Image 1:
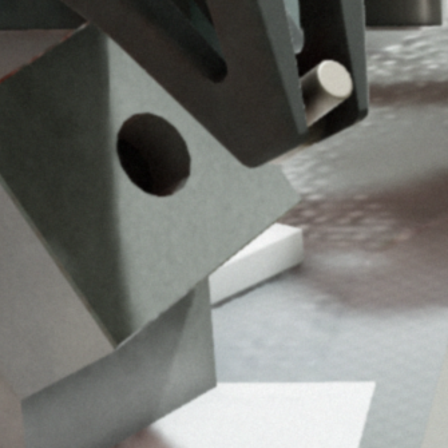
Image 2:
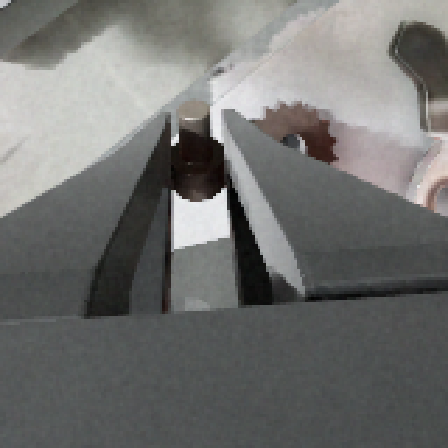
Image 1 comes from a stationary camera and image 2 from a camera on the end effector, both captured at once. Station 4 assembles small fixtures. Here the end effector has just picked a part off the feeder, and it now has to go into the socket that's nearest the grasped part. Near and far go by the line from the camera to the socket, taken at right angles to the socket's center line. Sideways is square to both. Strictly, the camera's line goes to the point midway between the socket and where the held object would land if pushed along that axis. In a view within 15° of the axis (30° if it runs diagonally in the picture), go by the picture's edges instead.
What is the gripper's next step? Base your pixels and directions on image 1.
Tilt the part's rear end 5 deg toward the bottom of the picture, pivoting on its leading end. Move the part 6.3 mm toward the top of the picture and 6.3 mm to the far side. Then push it straight in.
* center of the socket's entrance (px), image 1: (154, 154)
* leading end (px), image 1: (267, 130)
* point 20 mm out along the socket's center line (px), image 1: (220, 114)
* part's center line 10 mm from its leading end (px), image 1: (301, 104)
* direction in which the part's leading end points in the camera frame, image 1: [-0.59, 0.40, 0.70]
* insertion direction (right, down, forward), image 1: [-0.63, 0.33, 0.70]
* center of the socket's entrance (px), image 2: (184, 327)
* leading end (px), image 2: (198, 180)
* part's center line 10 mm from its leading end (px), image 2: (196, 144)
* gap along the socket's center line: 35.0 mm
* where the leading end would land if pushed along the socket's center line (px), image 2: (206, 298)
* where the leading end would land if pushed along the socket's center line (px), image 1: (148, 199)
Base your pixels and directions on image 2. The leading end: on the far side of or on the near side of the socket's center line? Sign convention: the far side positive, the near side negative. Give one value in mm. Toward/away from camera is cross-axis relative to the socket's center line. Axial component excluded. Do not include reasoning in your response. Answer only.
6.7
